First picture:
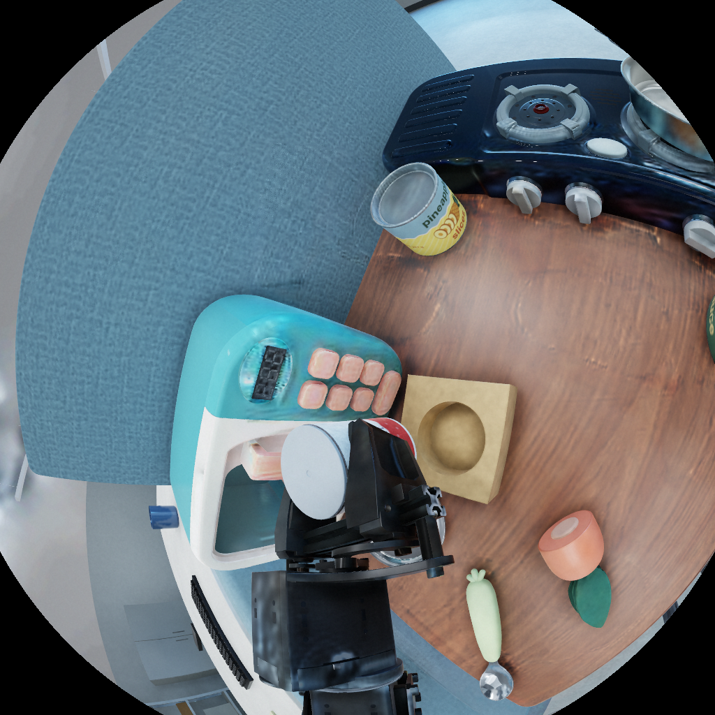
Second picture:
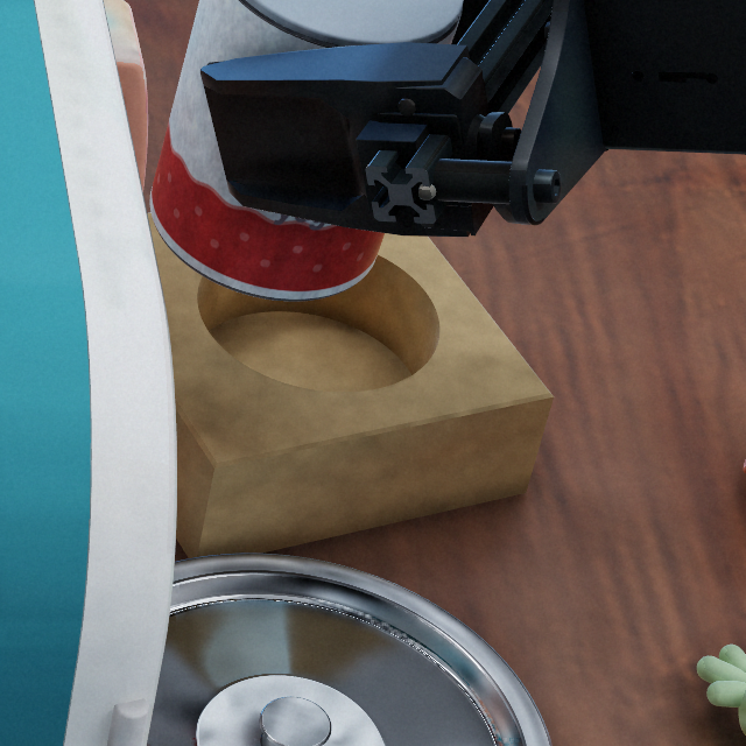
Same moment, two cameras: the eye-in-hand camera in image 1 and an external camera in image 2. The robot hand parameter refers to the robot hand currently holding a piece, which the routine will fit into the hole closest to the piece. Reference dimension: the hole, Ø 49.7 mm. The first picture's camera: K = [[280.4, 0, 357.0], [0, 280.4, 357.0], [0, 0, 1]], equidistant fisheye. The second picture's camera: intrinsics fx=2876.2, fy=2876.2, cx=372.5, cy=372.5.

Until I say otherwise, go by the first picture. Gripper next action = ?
Tilt the piece's back end 4° toward the top of the picture, pivoting on its leading end. Shift the piece 27.0 mm nearer to the camera. Then slide it straight in.
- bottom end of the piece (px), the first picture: (385, 453)
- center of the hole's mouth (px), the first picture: (449, 439)
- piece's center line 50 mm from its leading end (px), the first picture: (324, 469)
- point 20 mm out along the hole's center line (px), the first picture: (435, 441)
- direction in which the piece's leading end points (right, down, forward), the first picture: [0.65, 0.10, 0.75]
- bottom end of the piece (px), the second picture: (263, 225)
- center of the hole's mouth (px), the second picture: (319, 311)
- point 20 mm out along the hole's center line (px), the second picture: (336, 233)
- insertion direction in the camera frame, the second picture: [-0.18, 0.76, 0.63]
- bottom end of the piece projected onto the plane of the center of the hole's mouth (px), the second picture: (235, 367)
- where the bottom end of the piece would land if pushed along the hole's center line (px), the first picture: (415, 447)
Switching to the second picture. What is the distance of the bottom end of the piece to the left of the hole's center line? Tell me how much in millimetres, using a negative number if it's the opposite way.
14.0
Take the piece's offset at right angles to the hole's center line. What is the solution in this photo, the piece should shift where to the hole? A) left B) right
B
